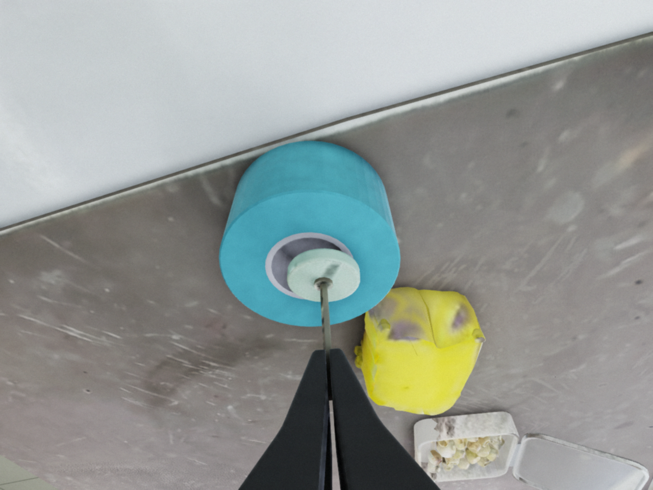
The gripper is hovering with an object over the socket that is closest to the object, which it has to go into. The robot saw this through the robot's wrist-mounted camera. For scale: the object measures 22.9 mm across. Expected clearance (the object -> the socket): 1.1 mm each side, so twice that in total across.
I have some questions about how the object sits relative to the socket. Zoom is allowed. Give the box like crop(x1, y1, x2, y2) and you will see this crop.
crop(230, 200, 410, 380)
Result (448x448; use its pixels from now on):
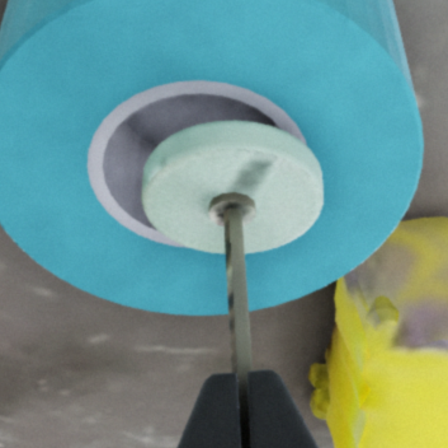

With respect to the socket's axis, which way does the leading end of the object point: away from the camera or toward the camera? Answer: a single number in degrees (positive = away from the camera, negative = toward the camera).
-11

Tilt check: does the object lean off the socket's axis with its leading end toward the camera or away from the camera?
Toward

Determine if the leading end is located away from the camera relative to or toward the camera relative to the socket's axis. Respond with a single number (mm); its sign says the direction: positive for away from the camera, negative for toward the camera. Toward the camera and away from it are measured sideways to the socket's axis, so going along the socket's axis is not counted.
-2

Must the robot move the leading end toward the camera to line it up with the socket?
No

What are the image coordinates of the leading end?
x=232, y=175

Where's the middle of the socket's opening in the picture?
x=199, y=170

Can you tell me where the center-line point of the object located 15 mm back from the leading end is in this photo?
x=232, y=276

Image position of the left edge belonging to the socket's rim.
x=102, y=169

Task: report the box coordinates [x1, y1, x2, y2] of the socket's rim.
[102, 93, 295, 238]

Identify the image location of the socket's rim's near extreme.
x=198, y=93

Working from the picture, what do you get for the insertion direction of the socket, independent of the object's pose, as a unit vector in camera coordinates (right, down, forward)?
[-0.02, -0.62, 0.78]

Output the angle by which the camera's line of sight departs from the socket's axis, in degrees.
42

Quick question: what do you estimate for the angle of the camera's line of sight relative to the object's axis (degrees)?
53

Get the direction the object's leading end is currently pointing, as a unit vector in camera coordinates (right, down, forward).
[0.00, -0.76, 0.65]

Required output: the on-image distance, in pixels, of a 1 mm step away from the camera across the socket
5.7

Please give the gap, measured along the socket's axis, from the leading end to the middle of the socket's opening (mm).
3

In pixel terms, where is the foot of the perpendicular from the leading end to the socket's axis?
x=198, y=184

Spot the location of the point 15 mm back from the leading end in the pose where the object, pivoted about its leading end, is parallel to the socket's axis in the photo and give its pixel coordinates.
x=233, y=261

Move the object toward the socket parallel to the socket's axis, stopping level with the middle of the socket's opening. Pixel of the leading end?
x=232, y=161
